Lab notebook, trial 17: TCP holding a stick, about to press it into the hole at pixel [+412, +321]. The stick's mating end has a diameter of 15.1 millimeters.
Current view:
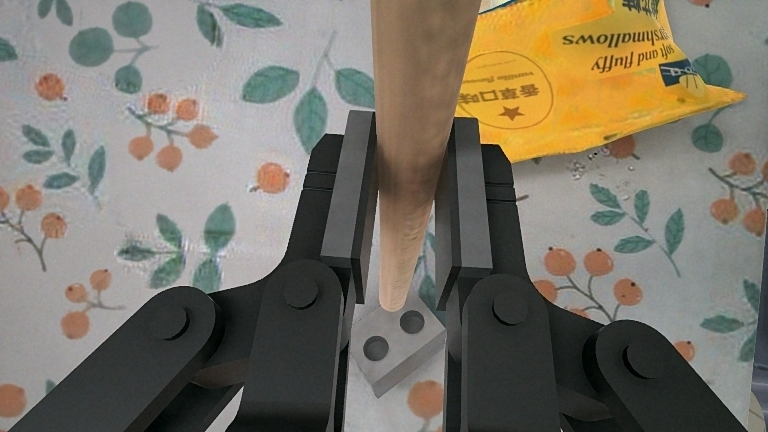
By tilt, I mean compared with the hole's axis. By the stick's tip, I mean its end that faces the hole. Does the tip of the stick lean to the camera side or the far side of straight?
It leans to the far side, by 13°.

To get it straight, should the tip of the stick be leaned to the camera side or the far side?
Lean it 13° to the camera side.

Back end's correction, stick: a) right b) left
b

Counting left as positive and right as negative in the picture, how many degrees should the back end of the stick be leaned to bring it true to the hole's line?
4°

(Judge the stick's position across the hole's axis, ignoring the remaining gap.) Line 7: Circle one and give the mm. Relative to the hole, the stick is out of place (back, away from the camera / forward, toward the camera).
Back, away from the camera, 2.4 mm

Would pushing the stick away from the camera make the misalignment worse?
Yes

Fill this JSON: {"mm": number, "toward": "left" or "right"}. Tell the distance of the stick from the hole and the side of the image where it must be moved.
{"mm": 9.9, "toward": "right"}

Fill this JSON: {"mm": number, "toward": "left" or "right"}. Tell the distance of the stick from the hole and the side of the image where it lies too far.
{"mm": 9.9, "toward": "left"}
